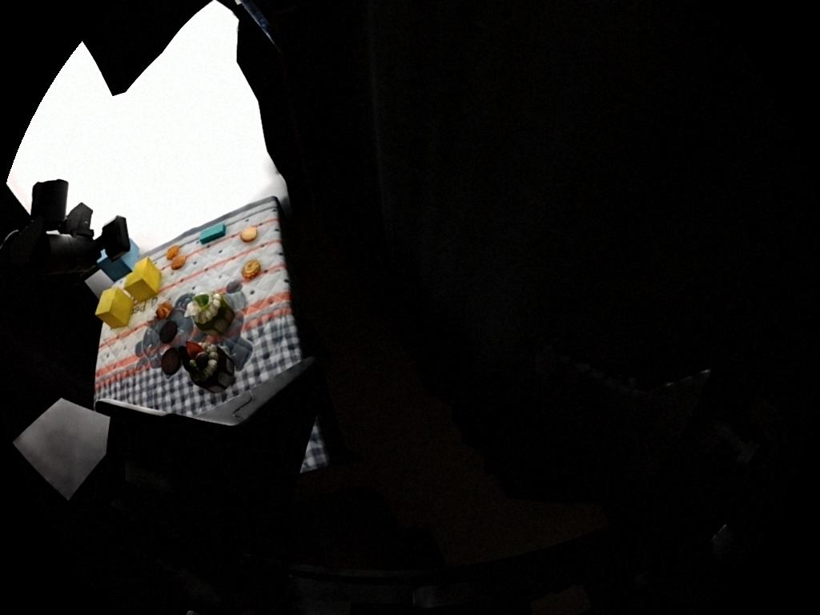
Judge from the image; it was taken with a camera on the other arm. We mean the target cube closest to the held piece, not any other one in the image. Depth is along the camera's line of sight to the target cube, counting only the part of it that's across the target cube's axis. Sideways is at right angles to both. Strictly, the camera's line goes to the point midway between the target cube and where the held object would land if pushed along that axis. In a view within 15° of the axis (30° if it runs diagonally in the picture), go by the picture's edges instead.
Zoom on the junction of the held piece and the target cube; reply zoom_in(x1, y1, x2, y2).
zoom_in(80, 220, 180, 320)
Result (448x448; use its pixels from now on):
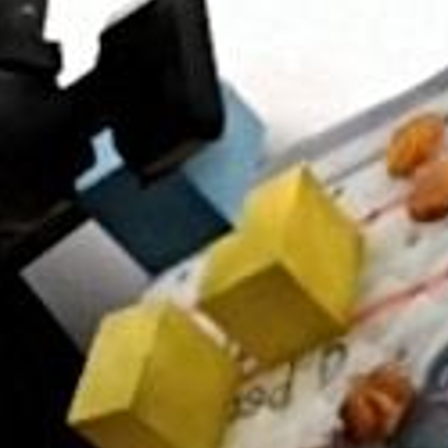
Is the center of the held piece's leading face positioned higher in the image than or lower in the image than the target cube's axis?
lower
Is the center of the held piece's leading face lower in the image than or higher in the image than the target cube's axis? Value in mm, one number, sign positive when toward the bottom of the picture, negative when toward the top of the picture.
3.6
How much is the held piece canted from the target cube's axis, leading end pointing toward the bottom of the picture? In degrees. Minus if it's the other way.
-1.2
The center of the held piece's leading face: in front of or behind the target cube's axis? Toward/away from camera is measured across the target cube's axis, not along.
in front
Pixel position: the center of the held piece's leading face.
[209, 202]
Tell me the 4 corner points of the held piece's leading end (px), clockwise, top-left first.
[181, 177], [267, 126], [240, 230], [152, 281]
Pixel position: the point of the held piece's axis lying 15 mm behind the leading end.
[189, 182]
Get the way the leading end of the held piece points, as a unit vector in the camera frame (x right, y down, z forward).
[-0.03, 0.49, 0.87]
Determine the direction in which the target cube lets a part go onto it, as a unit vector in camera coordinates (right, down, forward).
[-0.02, 0.51, 0.86]
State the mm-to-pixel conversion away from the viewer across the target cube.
0.9
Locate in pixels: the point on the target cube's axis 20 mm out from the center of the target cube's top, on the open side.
[222, 206]
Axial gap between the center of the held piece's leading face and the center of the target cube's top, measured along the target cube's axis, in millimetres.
34.0 mm
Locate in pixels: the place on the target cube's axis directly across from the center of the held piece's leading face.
[205, 186]
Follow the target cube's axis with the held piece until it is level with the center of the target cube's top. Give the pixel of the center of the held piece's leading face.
[252, 248]
